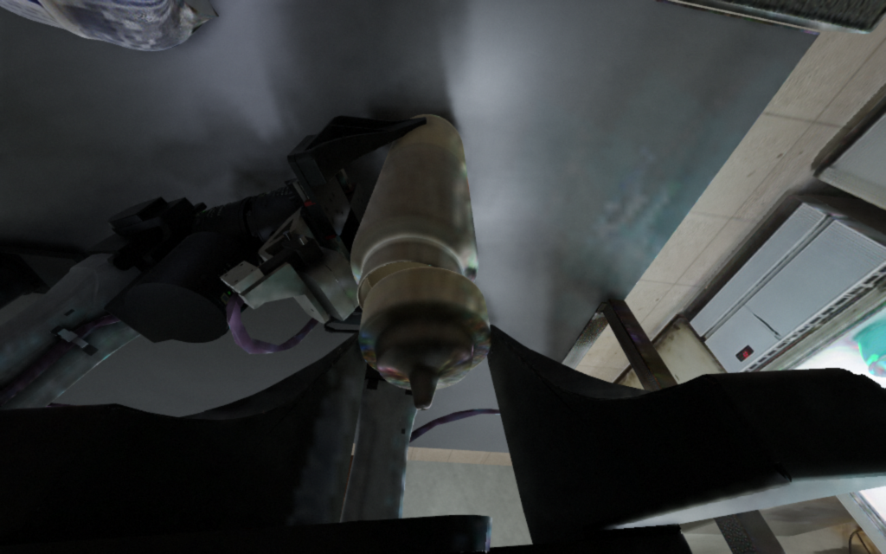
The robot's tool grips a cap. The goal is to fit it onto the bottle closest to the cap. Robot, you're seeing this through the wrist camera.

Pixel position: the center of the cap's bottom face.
(425, 312)

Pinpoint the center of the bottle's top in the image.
(410, 302)

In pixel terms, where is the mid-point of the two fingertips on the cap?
(425, 325)

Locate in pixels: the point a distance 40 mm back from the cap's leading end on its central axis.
(426, 389)

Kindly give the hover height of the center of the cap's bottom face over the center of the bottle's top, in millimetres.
5 mm

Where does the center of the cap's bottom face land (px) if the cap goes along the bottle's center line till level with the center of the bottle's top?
(425, 305)

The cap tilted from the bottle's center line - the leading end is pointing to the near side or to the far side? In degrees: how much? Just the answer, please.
0 degrees

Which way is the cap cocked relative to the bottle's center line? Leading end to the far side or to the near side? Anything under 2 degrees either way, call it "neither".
neither

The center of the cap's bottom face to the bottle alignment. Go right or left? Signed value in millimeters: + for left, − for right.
8
